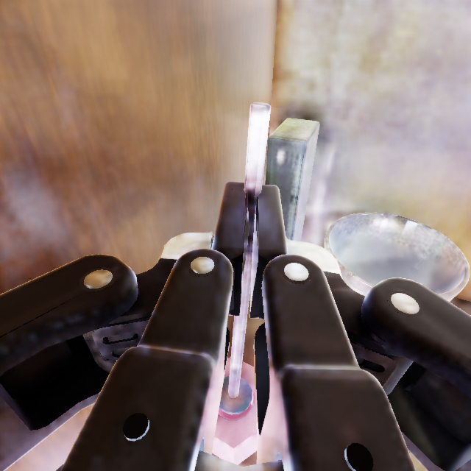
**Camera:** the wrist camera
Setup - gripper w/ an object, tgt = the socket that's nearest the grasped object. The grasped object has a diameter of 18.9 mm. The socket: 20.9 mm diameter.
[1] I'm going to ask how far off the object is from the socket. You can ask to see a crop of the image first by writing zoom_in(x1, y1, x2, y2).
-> zoom_in(160, 290, 330, 460)
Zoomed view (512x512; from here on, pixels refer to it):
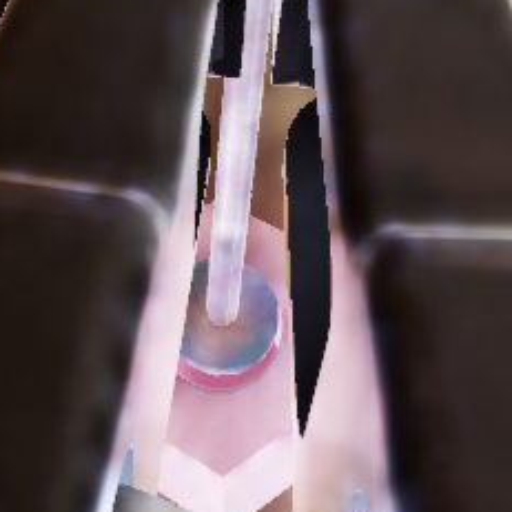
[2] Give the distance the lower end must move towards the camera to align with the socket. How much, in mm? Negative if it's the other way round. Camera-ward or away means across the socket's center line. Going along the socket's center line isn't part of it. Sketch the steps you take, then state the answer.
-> Lower end at (221, 316), socket at (219, 321)
Gap along the axis ≈ 2.1 mm
Pushed straight in, it lands at (221, 322)
Its miss has a component of 0.9 px towards the camera
Scale that way ≈ 6.19 px/mm
Offset = 0.9 / 6.19 = 0.1 mm
So: -0.1
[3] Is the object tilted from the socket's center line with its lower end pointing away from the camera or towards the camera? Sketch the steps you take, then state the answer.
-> If it were straight, the object would be seen about 24° from end-on
It's seen about 29° from end-on
Its tail end leans 29 - 24 = 5° away from the camera, so its lower end points towards the camera
So: Towards
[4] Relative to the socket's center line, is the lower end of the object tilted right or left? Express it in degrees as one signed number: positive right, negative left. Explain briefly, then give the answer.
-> Lower end at (221, 316)
50 mm back along its center line: (239, 118)
If it were straight, that would be at (216, 142)
The difference has a component of 23.8 px right
At about 7.44 px/mm, that's 23.8 / 7.44 = 3.2 mm
Its tail end leans asin(3.2 / 50) = 4° that way, so its lower end points left
So: -4
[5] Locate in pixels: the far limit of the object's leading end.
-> (219, 262)
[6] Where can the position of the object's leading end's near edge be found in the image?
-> (223, 376)
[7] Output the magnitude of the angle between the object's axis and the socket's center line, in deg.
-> 6
